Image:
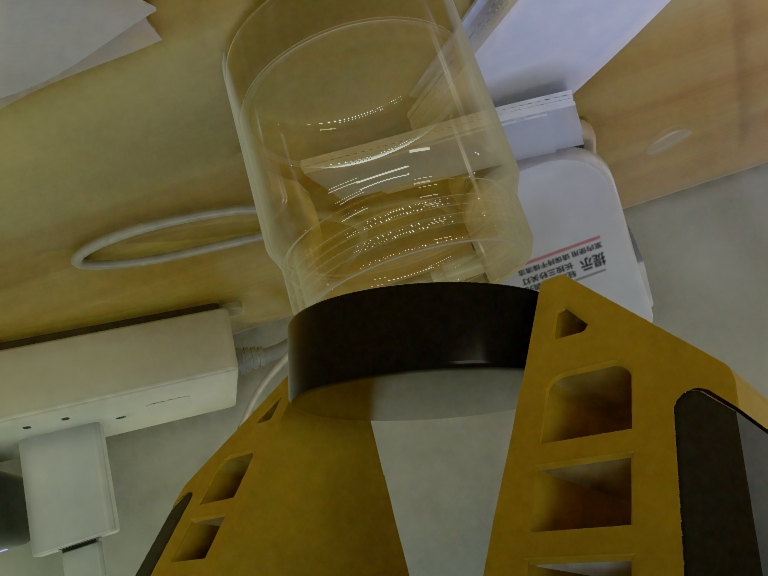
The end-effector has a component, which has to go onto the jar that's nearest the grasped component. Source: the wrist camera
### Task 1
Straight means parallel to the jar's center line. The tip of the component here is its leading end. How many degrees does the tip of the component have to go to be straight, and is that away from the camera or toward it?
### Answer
4°, toward the camera
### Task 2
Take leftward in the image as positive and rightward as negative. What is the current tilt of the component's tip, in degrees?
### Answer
-12°
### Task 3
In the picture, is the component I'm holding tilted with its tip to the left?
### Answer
No
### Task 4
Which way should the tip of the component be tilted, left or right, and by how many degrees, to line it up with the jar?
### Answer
Left, 12 degrees
